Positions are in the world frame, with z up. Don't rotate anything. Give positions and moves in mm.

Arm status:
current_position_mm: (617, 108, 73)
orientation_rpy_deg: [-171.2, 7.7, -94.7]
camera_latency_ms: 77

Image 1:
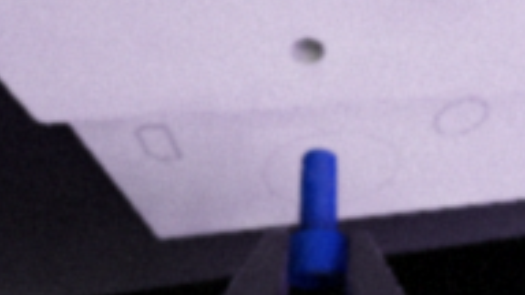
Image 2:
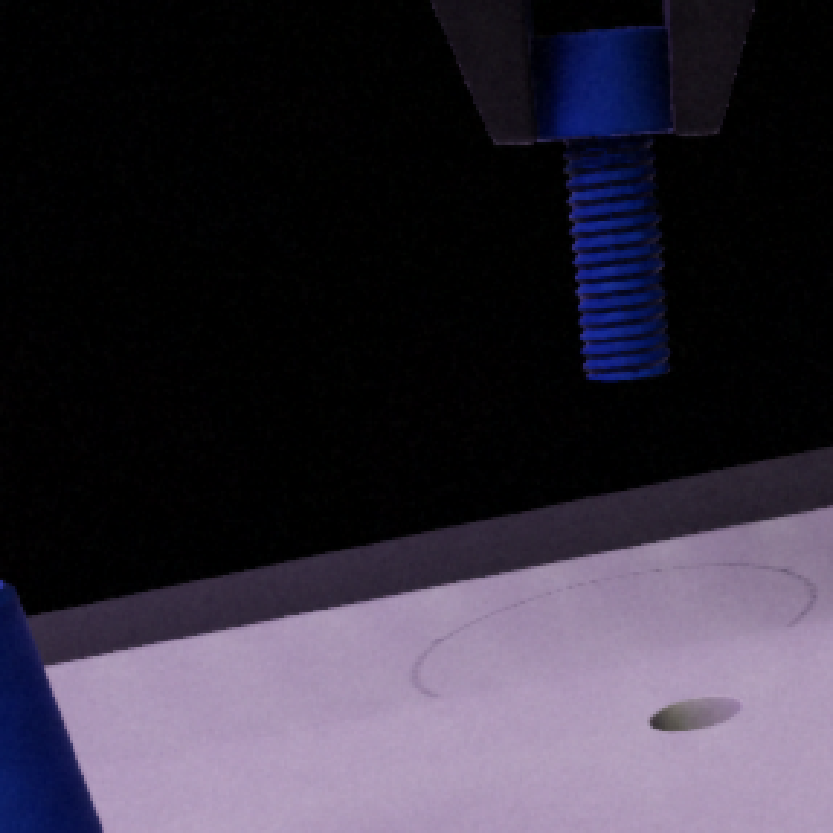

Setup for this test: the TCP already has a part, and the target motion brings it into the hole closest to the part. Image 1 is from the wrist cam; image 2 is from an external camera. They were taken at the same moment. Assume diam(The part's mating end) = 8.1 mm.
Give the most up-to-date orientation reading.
[-171.2, 7.7, -94.7]
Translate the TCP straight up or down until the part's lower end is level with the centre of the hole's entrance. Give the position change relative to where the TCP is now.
(0, 0, -33)
